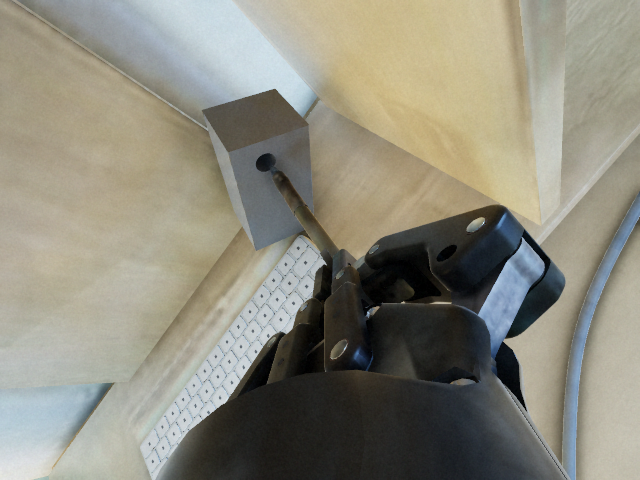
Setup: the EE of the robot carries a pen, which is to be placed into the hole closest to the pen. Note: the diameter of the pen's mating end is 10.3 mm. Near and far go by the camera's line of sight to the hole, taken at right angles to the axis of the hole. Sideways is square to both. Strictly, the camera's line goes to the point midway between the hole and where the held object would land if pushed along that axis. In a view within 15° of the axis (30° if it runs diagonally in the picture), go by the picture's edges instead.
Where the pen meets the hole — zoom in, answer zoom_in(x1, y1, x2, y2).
zoom_in(240, 110, 340, 210)
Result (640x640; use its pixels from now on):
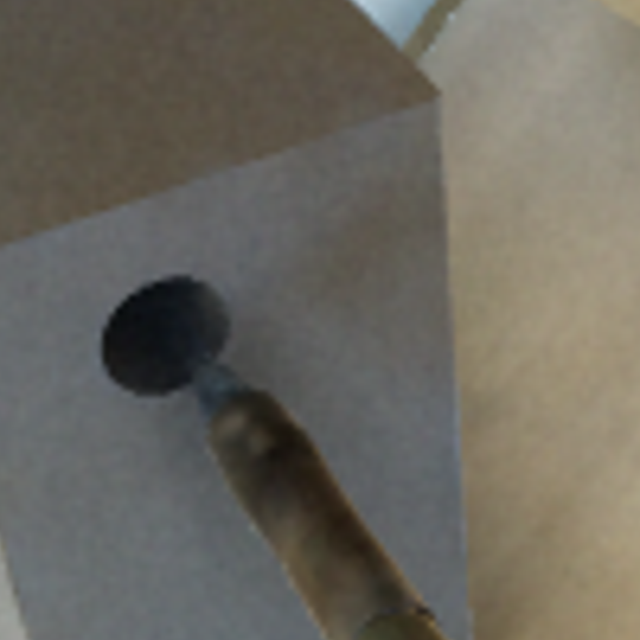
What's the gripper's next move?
Move the pen 4.1 mm nearer to the camera. Then push it straight in.
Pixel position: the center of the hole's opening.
[165, 337]
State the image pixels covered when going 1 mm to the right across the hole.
9.1
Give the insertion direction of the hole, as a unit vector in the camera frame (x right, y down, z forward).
[-0.48, -0.68, 0.55]
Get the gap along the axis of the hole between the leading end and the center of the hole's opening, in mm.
1.0
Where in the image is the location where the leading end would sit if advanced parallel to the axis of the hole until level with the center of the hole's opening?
[194, 352]
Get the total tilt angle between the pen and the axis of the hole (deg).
1
